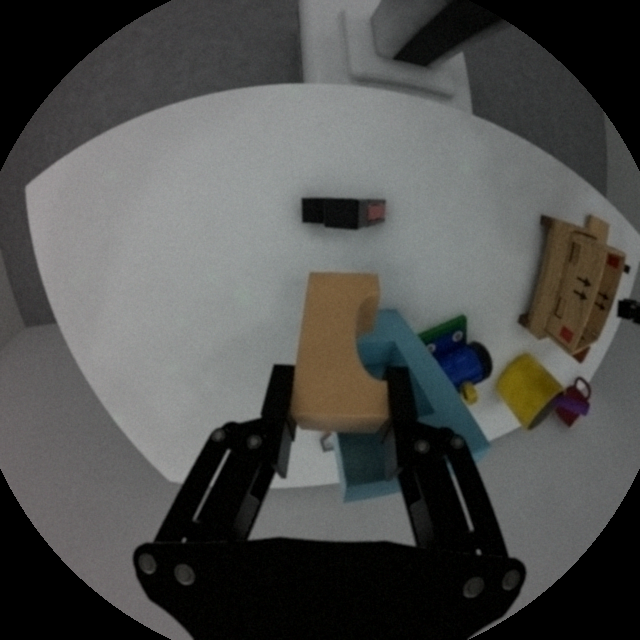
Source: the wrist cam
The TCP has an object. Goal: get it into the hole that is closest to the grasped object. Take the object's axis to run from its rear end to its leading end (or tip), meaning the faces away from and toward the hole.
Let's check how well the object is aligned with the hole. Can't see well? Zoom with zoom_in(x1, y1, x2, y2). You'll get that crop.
zoom_in(280, 230, 630, 580)
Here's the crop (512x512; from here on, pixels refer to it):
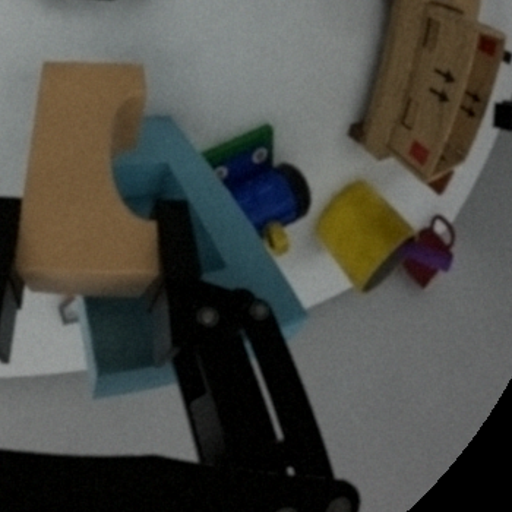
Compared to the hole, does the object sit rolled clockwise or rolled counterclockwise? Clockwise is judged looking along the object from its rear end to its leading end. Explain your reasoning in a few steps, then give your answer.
Across its leading end, its midline runs from (41, 197) to (137, 200)
Matched to the hole, that would run from (41, 205) to (136, 192)
So it's rolled about 11° clockwise
So: Clockwise
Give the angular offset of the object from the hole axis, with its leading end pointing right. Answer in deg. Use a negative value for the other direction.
-3
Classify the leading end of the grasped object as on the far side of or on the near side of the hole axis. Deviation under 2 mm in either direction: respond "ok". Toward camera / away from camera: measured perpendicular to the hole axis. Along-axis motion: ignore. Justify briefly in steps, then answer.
Leading end at (89, 199), hole at (156, 212)
Gap along the axis ≈ 15.6 mm
Pushed straight in, it lands at (87, 234)
Its miss has a component of 30.1 px to the near side
Scale that way ≈ 2.01 px/mm
Offset = 30.1 / 2.01 = 15.0 mm
So: Near side
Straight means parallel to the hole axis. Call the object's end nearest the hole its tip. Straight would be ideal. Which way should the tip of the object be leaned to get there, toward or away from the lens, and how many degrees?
Toward the lens, 24°
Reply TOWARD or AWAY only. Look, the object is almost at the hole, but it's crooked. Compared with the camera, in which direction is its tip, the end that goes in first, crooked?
AWAY
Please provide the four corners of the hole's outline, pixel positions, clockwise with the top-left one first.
(99, 168), (167, 162), (228, 268), (138, 286)
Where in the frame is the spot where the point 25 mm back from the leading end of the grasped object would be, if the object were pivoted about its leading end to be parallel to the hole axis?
(91, 126)
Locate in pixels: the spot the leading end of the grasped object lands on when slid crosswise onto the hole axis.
(163, 178)
